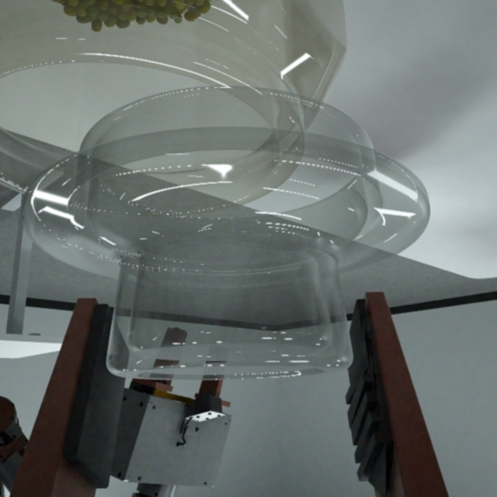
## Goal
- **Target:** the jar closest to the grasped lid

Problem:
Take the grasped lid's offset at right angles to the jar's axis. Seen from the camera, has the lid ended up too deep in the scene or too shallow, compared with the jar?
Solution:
Too shallow
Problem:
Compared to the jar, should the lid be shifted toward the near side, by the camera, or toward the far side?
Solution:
Toward the far side, 6.2 mm.
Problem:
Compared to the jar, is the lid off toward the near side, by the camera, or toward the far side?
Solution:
Toward the near side, 6.2 mm.
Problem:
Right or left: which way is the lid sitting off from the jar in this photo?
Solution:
right
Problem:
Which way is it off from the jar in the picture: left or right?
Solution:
Right
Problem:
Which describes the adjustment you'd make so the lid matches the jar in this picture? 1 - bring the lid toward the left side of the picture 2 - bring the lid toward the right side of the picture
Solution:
1
